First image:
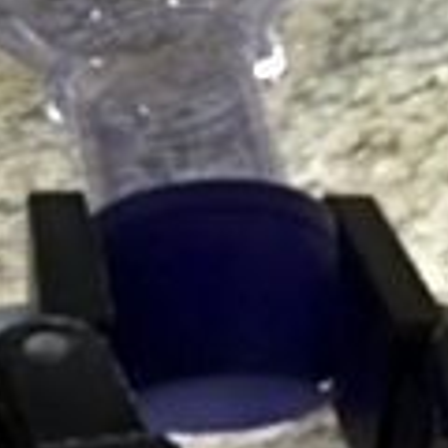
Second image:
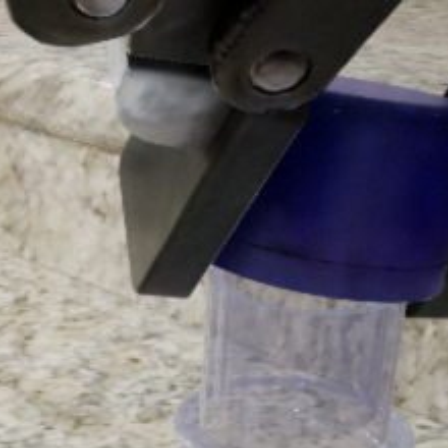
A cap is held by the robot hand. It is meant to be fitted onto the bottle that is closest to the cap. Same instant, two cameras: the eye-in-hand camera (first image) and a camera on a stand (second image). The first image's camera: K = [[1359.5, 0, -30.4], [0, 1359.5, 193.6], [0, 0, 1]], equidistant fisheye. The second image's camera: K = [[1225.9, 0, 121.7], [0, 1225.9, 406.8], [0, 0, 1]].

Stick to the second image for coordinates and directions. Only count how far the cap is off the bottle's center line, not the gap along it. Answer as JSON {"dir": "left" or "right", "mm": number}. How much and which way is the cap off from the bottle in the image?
{"dir": "right", "mm": 0.9}
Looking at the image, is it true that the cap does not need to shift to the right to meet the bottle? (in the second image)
Yes
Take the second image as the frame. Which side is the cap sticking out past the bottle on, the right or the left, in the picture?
right
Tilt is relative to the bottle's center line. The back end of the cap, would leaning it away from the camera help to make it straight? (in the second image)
No
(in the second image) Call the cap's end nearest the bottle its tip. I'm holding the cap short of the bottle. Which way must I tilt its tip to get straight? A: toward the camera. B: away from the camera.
B
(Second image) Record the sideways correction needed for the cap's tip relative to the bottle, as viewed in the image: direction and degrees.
Right, 5.5°
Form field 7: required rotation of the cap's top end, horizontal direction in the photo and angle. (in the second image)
Left, 5.5°
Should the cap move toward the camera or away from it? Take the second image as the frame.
away
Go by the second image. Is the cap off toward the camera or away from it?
toward
